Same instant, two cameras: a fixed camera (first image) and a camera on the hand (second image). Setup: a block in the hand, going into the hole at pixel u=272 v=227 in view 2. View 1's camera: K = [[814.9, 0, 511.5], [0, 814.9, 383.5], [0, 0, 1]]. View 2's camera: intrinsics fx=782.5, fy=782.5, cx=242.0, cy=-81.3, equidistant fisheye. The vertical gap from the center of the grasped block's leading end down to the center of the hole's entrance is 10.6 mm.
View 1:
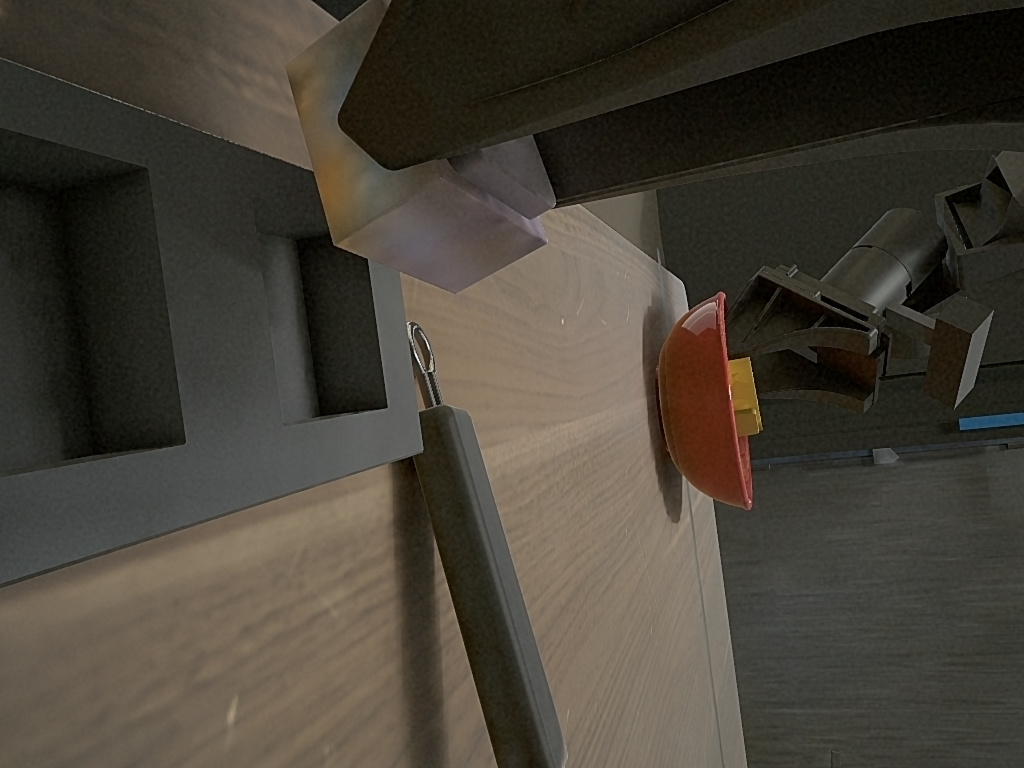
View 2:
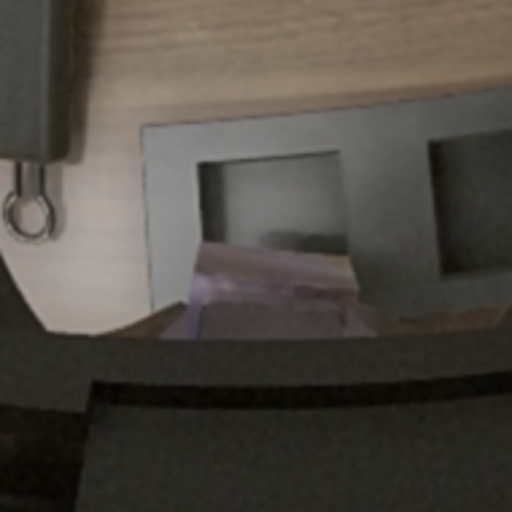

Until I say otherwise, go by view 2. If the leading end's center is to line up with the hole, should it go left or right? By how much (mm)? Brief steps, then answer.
Leading end at [265, 315], hole at [272, 227]
Gap along the axis ≈ 10.6 mm
Pushed straight in, it lands at [270, 309]
Its miss has a component of 2.1 px left
Scale that way ≈ 4.34 px/mm
Offset = 2.1 / 4.34 = 0.5 mm
Answer: 0.5 mm right
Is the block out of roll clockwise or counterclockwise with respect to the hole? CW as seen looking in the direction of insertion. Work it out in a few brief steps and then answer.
Across its leading end, its midline runs from [191, 306] to [337, 322]
Matched to the hole, that would run from [191, 320] to [338, 308]
So it's rolled about 13° clockwise
Answer: Clockwise
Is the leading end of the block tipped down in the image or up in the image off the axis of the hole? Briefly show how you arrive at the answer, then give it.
Leading end at [265, 315]
10 mm back along its center line: [265, 335]
If it were straight, that would be at [258, 322]
The difference has a component of 13.0 px down in the image
At about 4.64 px/mm, that's 13.0 / 4.64 = 2.8 mm
Its tail end leans asin(2.8 / 10) = 16° that way, so its leading end points up in the image
Answer: Up
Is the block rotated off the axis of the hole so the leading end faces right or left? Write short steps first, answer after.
Leading end at [265, 315]
10 mm back along its center line: [265, 335]
If it were straight, that would be at [258, 322]
The difference has a component of 6.1 px right
At about 4.89 px/mm, that's 6.1 / 4.89 = 1.2 mm
Its tail end leans asin(1.2 / 10) = 7° that way, so its leading end points left
Answer: Left
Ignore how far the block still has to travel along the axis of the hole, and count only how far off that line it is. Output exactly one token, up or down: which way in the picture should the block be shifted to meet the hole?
up
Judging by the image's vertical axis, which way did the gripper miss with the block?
Down
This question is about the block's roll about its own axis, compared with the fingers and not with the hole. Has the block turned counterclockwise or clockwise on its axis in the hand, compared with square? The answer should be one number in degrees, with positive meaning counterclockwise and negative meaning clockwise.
-7
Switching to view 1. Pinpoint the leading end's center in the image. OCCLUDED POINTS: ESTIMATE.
[375, 187]
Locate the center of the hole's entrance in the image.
[328, 315]
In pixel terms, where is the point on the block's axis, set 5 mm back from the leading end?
[399, 172]
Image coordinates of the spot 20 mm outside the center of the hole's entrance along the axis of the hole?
[439, 295]
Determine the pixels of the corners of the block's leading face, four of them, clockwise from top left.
[283, 63], [407, 143], [455, 295], [332, 246]
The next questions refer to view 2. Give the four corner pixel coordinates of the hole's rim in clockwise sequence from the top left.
[196, 162], [339, 150], [351, 292], [206, 302]
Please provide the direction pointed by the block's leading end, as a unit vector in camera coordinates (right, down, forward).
[0.02, 0.08, 1.00]
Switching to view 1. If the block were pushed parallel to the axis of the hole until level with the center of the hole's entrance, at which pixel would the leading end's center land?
[318, 200]
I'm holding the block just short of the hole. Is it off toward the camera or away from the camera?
It's off away from the camera.
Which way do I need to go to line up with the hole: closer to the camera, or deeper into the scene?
Closer to the camera.
